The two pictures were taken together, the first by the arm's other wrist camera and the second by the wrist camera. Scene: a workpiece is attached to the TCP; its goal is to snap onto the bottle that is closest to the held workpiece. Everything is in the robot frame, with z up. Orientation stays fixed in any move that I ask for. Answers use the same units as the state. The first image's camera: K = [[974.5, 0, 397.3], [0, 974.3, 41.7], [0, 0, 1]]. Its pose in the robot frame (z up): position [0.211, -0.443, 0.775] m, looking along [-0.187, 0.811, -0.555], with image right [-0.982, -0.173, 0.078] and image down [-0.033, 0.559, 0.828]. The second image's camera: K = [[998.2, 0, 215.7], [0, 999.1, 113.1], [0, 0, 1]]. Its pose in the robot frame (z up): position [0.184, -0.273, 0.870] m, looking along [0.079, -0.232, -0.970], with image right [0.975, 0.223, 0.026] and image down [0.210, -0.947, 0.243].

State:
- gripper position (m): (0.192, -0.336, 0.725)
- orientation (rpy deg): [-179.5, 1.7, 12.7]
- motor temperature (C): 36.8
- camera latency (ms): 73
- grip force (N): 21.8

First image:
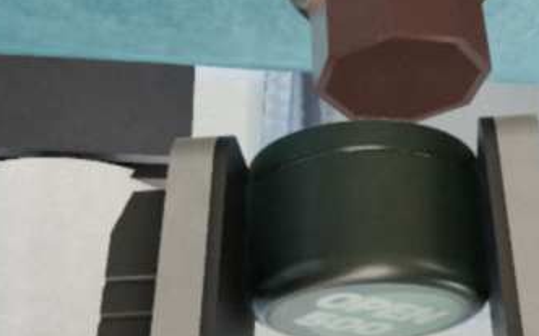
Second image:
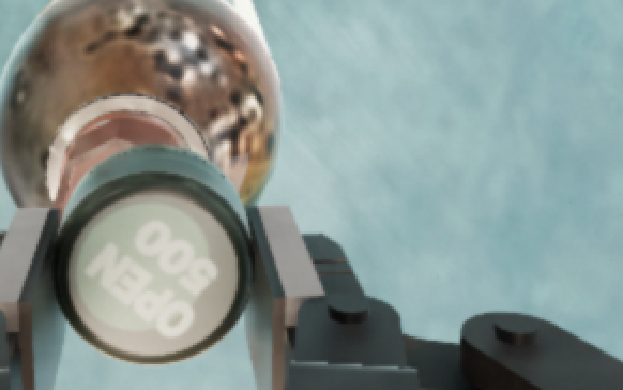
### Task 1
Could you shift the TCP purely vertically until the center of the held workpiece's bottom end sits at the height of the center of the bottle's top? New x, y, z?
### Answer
(0.192, -0.336, 0.712)
